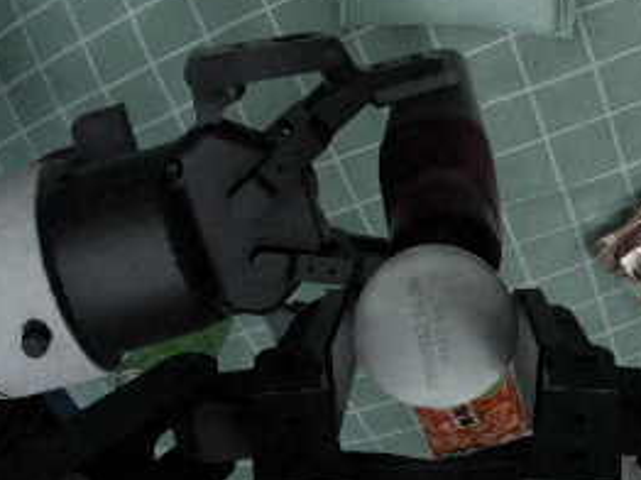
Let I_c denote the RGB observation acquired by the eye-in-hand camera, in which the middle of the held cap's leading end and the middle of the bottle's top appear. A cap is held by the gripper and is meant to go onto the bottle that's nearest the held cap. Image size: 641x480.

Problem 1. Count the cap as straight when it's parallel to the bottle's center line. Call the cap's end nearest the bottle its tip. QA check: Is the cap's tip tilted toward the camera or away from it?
The tip is tilted 27.4° away from the camera.
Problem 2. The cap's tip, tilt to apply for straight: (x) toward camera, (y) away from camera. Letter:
x
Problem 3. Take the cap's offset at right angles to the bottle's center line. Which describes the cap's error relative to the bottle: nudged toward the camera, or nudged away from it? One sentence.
It's nudged away from the camera.
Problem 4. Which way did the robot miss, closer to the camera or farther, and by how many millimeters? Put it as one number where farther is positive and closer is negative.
+3.2 mm
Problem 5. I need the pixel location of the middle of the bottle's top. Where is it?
(444, 258)
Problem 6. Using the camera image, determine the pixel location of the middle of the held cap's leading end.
(435, 320)
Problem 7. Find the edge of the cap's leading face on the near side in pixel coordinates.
(432, 243)
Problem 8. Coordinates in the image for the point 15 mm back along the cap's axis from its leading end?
(435, 331)
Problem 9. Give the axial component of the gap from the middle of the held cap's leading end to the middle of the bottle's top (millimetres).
26.6 mm
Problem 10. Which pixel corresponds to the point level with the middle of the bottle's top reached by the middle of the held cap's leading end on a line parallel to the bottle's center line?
(433, 267)
